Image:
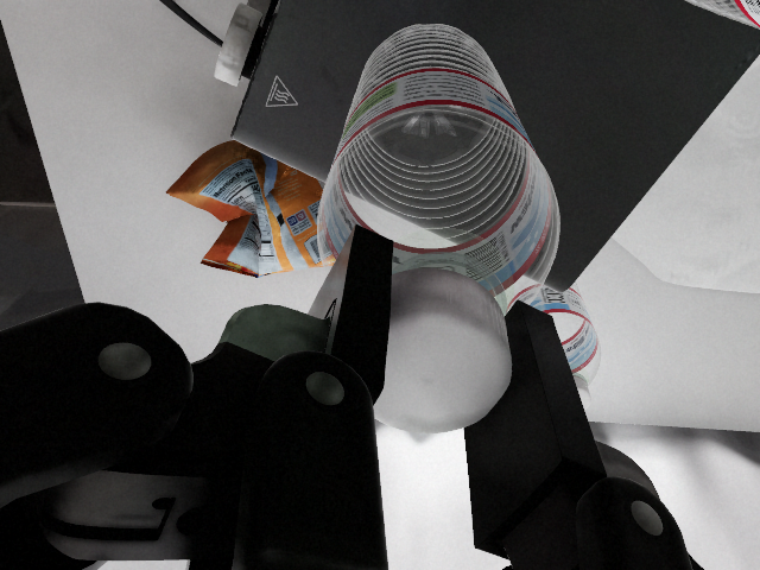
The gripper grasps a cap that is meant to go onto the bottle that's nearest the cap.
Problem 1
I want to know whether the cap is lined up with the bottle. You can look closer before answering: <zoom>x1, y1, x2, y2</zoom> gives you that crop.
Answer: <zoom>240, 140, 600, 500</zoom>
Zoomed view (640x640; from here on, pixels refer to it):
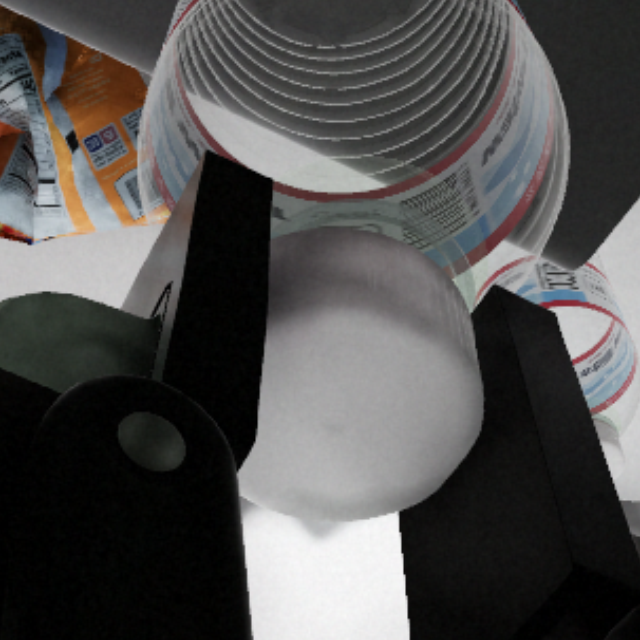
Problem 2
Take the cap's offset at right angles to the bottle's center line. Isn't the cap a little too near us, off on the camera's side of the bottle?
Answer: Yes
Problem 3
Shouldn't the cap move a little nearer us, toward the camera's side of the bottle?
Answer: No
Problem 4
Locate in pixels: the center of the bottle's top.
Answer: (356, 307)
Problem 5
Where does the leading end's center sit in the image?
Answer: (332, 346)
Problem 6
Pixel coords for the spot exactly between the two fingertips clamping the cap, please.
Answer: (339, 298)
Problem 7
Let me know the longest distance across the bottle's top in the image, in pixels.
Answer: 239
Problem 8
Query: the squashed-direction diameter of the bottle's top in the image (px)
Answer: 192
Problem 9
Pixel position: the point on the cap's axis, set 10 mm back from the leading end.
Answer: (333, 414)
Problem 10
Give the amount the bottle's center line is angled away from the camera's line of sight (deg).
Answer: 35
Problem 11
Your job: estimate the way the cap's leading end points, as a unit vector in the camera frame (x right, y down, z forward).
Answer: [0.05, -0.54, 0.84]
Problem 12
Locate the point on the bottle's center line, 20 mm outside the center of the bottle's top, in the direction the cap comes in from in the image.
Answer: (361, 420)
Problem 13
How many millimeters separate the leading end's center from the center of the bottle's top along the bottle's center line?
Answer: 19.9 mm
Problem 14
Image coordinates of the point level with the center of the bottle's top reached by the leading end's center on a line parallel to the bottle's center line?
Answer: (331, 240)
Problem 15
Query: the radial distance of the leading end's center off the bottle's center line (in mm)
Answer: 9.7
